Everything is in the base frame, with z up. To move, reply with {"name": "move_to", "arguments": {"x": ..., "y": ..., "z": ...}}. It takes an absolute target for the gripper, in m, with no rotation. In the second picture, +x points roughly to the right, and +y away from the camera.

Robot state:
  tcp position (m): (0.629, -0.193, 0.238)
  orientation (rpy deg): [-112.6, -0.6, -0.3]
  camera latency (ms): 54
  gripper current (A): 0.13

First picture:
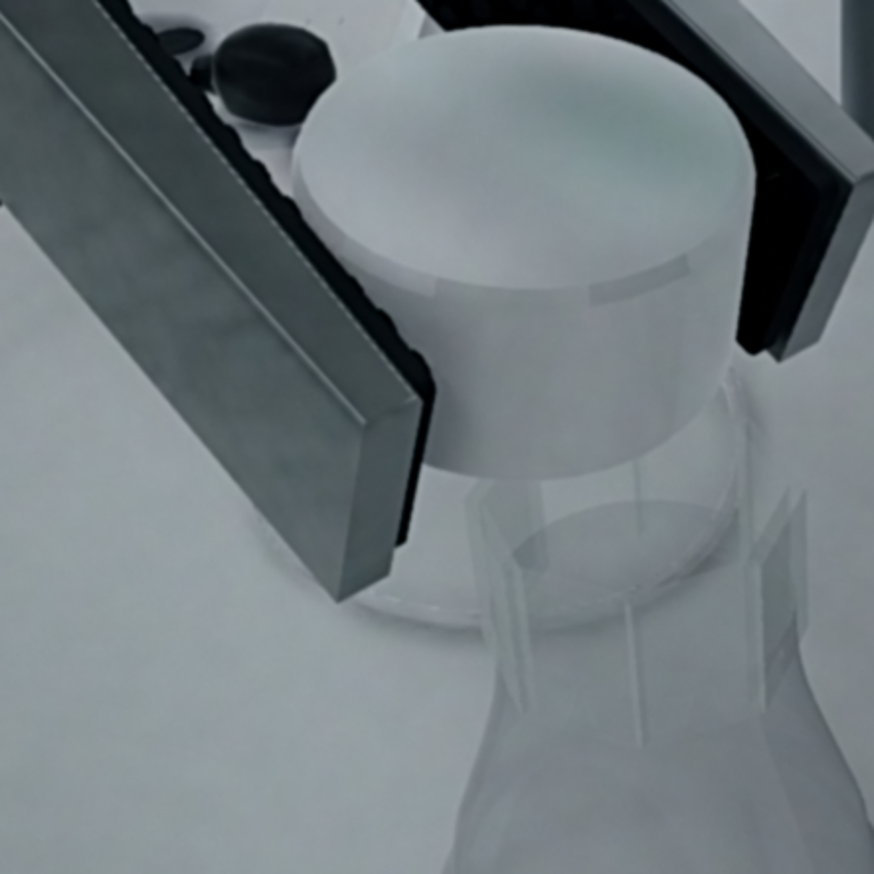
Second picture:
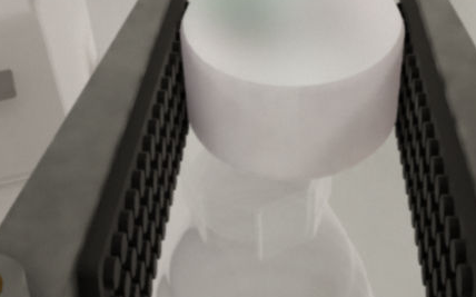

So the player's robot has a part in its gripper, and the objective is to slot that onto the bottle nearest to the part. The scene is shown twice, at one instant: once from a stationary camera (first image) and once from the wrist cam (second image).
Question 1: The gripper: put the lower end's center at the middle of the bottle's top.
{"name": "move_to", "arguments": {"x": 0.623, "y": -0.188, "z": 0.222}}

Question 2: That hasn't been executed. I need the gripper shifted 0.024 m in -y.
{"name": "move_to", "arguments": {"x": 0.629, "y": -0.217, "z": 0.238}}
